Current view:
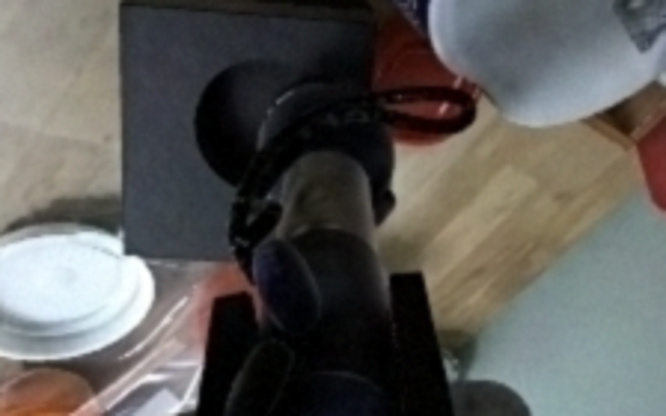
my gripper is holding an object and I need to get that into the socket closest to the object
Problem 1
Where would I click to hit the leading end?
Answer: [325, 133]
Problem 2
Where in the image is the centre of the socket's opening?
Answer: [265, 128]
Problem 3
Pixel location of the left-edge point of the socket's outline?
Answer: [194, 118]
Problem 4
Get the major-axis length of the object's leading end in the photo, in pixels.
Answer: 124
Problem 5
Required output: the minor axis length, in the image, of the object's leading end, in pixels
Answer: 116
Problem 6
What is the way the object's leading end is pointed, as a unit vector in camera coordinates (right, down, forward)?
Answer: [-0.02, -0.39, 0.92]
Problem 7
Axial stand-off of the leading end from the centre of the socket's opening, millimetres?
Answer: Unclear from this far: roughly 1 to 28 mm. A closer look would settle it.
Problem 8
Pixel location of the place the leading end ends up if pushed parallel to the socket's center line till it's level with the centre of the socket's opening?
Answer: [325, 126]
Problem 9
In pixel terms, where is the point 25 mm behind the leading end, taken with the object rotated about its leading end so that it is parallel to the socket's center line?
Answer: [325, 157]
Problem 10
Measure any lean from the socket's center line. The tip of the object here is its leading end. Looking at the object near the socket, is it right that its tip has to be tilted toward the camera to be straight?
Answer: No
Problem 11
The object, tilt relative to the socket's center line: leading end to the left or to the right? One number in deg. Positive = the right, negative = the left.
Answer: -1
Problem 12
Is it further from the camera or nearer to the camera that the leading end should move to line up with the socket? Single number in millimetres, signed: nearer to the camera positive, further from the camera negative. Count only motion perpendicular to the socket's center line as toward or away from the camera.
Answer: -3.9
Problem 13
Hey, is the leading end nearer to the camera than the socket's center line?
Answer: Yes
